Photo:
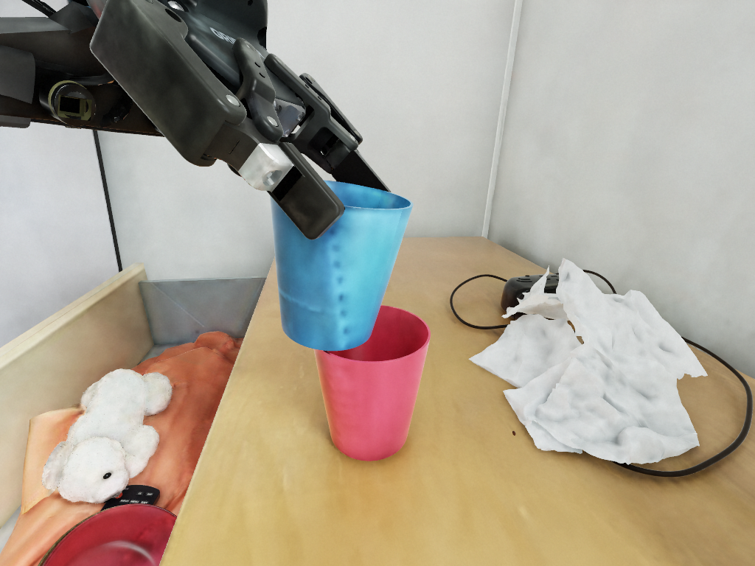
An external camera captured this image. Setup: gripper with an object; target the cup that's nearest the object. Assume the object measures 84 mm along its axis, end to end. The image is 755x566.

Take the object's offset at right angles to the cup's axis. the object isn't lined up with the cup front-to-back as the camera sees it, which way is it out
forward, toward the camera
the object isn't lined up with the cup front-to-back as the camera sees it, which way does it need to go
back, away from the camera
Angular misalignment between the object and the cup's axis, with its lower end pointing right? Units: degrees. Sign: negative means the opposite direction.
-8
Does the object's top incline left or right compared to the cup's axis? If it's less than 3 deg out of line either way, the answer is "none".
Right
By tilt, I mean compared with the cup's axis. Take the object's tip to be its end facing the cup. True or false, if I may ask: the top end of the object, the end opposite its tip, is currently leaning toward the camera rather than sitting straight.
True
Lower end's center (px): (327, 325)
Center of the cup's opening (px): (370, 328)
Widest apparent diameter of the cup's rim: 115 px
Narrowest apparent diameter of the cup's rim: 56 px
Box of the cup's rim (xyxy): [313, 305, 427, 361]
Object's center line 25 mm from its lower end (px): (331, 289)
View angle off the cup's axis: 61 deg
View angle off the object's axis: 59 deg
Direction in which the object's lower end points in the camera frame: [-0.16, 0.91, 0.38]
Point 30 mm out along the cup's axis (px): (371, 286)
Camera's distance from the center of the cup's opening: 22.7 cm
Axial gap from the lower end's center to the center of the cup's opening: 4.2 mm
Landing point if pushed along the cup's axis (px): (327, 331)
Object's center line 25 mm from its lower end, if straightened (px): (326, 288)
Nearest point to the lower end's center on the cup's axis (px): (371, 323)
